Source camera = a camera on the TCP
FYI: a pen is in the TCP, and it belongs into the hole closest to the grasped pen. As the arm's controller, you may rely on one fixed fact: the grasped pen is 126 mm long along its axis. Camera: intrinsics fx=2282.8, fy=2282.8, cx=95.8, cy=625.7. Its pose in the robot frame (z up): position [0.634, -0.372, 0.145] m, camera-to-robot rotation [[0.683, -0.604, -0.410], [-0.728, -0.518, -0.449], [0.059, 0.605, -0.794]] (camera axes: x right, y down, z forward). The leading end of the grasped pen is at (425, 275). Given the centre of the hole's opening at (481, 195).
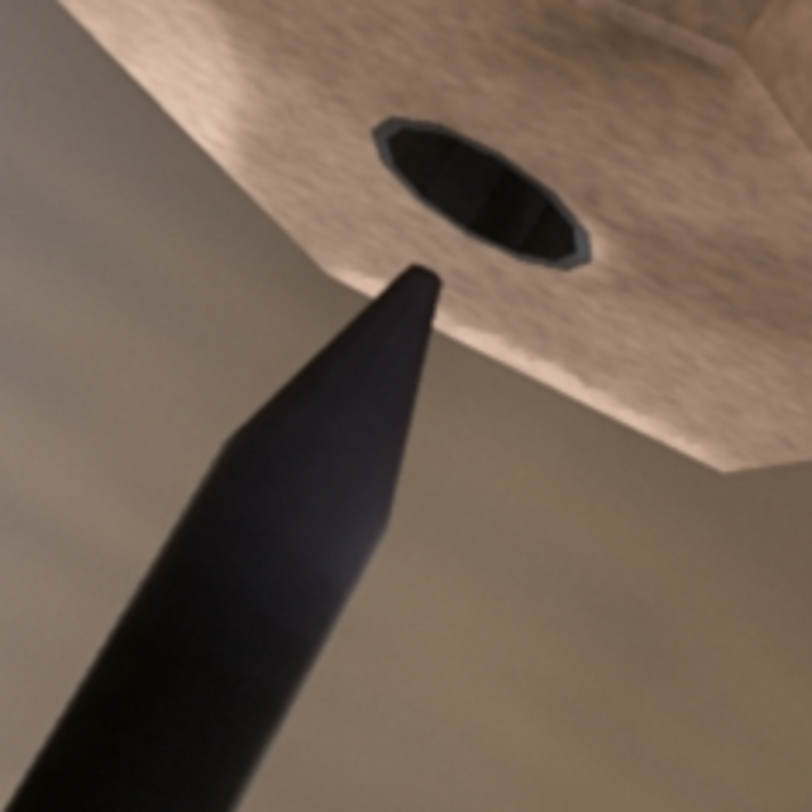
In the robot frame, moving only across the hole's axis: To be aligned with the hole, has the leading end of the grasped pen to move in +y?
No
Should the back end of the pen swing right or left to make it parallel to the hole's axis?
Left
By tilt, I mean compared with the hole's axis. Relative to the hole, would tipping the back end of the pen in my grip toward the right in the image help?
No
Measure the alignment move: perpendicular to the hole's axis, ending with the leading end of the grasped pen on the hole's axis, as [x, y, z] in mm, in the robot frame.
[-1.2, -1.4, -1.8]
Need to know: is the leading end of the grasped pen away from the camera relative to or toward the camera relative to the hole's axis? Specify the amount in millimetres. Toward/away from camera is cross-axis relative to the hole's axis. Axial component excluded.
3 mm toward
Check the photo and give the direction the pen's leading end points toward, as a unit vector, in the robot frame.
[0.75, -0.03, -0.67]
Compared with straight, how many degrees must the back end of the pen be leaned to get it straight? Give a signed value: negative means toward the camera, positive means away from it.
+8°
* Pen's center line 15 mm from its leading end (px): (282, 526)
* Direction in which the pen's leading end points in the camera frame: [0.49, -0.84, 0.23]
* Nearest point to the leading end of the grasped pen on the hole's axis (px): (420, 290)
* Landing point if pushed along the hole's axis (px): (486, 178)
